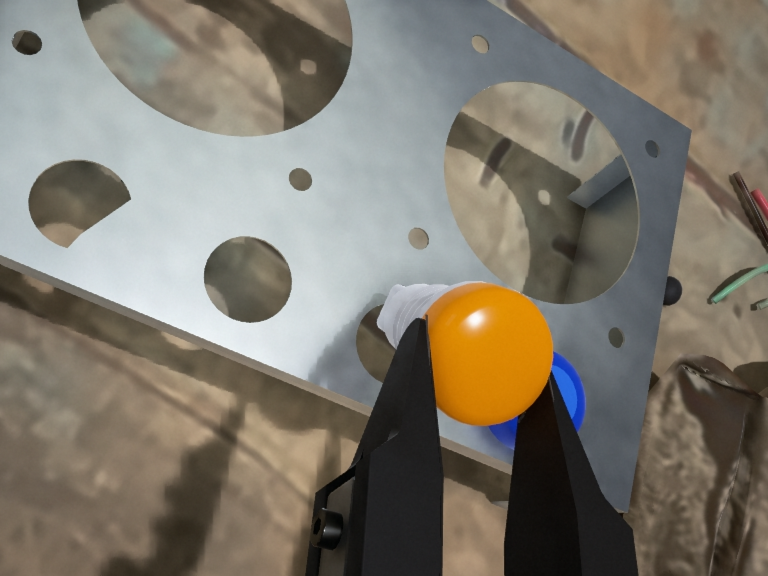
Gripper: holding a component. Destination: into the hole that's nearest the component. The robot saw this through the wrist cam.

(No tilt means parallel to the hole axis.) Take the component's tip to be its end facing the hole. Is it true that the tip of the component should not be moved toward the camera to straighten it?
No

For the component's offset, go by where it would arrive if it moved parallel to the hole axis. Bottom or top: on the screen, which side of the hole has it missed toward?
top

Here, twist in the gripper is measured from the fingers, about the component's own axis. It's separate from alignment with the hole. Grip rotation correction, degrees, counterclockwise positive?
+2.3°

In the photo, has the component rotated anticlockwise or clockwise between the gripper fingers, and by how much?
It has rotated 2.3° clockwise between the fingers.

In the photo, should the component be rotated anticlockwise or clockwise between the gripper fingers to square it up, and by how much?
It should be rotated 2.3° anticlockwise between the fingers.

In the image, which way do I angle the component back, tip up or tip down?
Tip down

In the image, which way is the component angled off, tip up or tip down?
Tip up

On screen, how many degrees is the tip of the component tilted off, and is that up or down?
18.3°, up

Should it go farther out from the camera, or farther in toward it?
Farther in toward the camera, 2 mm.
